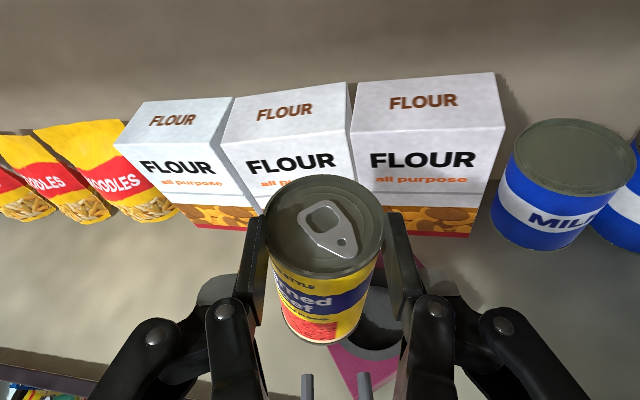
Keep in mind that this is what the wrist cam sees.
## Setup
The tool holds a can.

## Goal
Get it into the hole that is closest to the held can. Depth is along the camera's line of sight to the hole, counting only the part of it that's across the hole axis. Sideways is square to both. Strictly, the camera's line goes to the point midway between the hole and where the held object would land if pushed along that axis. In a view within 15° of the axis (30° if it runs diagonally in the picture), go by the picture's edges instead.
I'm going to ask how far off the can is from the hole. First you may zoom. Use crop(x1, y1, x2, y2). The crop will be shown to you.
crop(160, 90, 470, 400)
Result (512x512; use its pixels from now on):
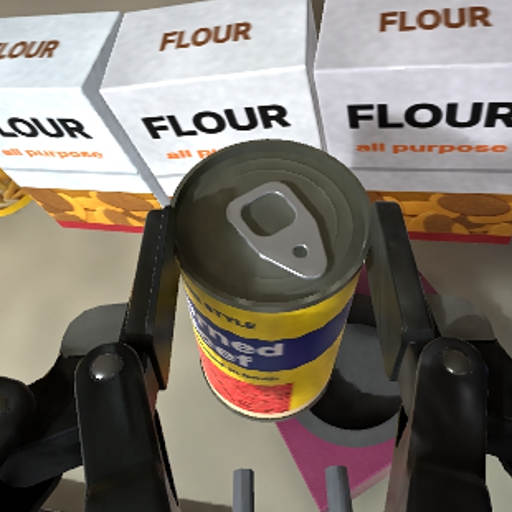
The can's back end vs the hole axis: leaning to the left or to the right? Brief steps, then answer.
Leading end at (267, 350)
50 mm back along its center line: (269, 290)
If it were straight, that would be at (235, 301)
The difference has a component of 35.2 px to the right
At about 3.16 px/mm, that's 35.2 / 3.16 = 11.1 mm
Its back end leans asin(11.1 / 50) = 13° that way, so its leading end points to the left
Answer: Right
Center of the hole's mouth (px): (351, 364)
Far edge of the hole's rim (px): (324, 311)
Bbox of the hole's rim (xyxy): [291, 306, 414, 430]
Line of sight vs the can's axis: 22°
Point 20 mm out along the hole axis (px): (347, 350)
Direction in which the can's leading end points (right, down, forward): [0.00, 0.63, 0.77]
